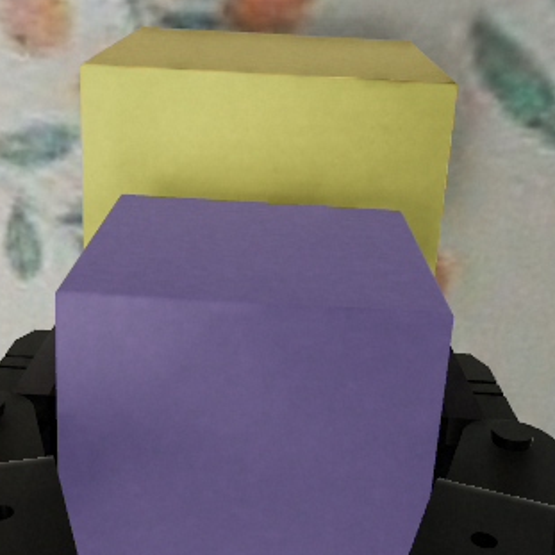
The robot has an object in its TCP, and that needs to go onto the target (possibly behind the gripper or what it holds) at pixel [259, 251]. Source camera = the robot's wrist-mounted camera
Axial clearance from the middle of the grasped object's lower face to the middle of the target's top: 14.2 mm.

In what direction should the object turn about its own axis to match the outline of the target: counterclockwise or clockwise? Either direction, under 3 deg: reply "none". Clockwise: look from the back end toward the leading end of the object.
none
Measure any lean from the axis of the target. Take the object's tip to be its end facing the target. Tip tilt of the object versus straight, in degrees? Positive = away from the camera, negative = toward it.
+2°
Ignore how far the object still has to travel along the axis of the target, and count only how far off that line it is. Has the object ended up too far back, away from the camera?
Yes
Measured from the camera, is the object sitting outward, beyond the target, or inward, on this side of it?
Outward
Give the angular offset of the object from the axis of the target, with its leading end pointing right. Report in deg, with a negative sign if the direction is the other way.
-1
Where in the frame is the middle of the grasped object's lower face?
[253, 331]
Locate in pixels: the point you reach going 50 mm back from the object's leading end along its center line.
[244, 478]
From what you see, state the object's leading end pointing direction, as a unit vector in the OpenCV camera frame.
[0.02, -0.31, 0.95]
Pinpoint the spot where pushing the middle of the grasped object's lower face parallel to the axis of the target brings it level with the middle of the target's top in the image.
[256, 302]
